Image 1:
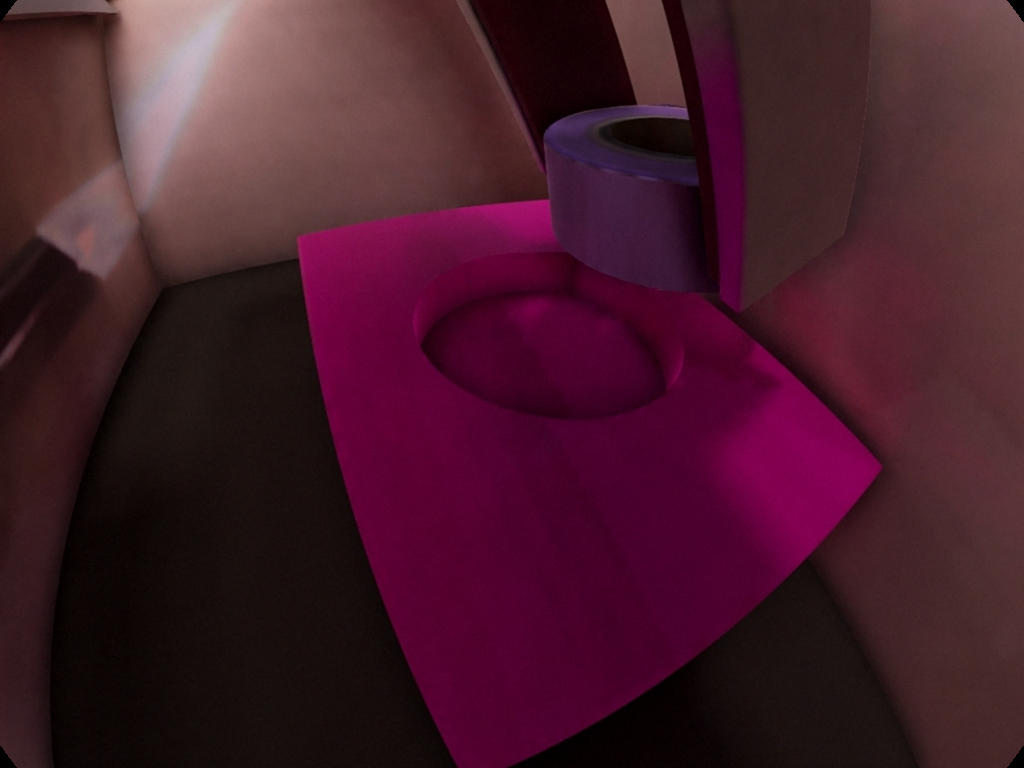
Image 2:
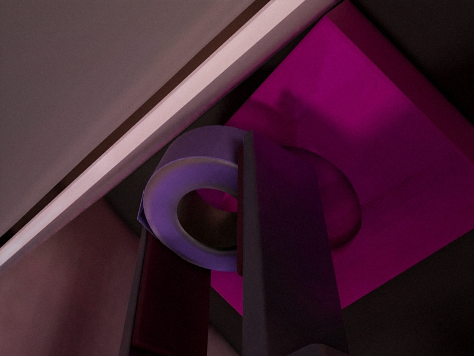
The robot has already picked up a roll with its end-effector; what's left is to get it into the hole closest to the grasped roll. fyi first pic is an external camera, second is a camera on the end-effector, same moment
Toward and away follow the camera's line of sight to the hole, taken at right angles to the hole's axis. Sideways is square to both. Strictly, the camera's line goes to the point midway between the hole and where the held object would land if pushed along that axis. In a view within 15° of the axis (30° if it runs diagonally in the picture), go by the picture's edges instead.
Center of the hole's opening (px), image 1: x=554, y=310
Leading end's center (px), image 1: x=670, y=218
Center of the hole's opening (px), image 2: x=287, y=209
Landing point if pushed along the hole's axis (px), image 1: x=648, y=294
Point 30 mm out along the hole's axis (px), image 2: x=256, y=256
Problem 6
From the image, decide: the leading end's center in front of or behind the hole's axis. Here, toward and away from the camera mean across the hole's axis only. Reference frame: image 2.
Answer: In front
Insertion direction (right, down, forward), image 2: [0.39, -0.43, 0.82]
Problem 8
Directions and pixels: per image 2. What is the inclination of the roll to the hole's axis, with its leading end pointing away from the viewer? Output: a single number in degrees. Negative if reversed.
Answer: -3
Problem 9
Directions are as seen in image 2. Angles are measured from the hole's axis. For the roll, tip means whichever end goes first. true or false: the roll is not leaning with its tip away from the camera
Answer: true
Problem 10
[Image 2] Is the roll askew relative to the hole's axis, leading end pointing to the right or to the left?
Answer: Left
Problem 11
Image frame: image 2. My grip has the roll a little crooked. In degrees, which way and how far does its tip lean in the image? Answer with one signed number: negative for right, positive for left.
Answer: 13°
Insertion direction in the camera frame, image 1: [-0.08, 0.72, 0.69]
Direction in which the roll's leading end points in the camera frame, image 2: [0.23, -0.59, 0.78]
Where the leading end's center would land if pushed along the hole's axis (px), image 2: x=242, y=162
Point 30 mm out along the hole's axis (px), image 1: x=581, y=144
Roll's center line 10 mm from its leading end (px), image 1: x=674, y=168
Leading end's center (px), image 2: x=222, y=184
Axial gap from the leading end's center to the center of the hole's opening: 17 mm
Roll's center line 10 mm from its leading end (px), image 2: x=214, y=204
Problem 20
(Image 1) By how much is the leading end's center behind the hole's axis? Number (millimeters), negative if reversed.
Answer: 15
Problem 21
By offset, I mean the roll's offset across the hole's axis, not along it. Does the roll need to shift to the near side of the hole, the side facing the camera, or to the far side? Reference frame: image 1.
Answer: near
